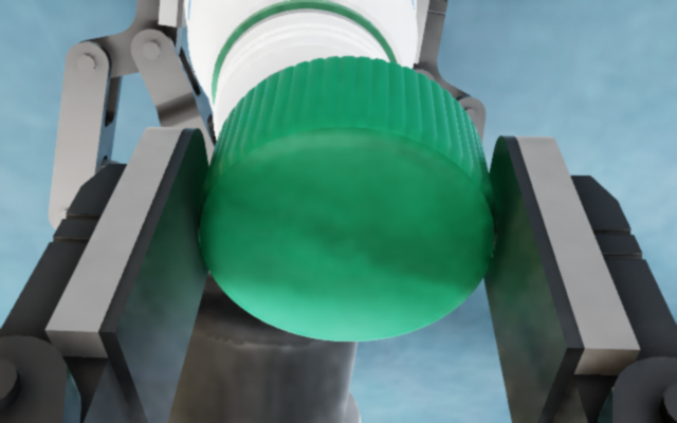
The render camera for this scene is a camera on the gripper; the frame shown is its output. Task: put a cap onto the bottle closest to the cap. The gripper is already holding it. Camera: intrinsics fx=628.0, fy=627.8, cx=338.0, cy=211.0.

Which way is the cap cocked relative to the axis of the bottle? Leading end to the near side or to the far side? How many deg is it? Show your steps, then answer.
If it were straight, the cap would be seen about 34° from end-on
It's seen about 37° from end-on
Its tail end leans 37 - 34 = 3° to the far side, so its leading end points to the near side
Answer: near side, 3°

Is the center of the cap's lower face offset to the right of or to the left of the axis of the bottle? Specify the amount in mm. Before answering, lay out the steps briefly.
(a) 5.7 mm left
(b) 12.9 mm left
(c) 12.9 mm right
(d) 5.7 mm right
Leading end at [348, 177], bottle at [309, 131]
Gap along the axis ≈ 19.1 mm
Pushed straight on, it lands at [339, 118]
Its miss has a component of 31.3 px right
Scale that way ≈ 5.49 px/mm
Offset = 31.3 / 5.49 = 5.7 mm
Answer: d

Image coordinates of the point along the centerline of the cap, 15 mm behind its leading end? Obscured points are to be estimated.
[346, 243]

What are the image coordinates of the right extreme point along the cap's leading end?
[484, 172]

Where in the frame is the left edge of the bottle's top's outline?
[215, 141]

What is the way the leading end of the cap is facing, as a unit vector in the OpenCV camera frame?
[0.03, -0.65, 0.76]

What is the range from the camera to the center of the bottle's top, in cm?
11.6 cm

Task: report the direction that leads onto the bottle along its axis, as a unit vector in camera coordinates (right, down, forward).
[-0.07, -0.60, 0.79]

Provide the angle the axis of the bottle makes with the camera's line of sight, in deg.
30°

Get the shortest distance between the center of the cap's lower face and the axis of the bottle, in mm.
6.1 mm
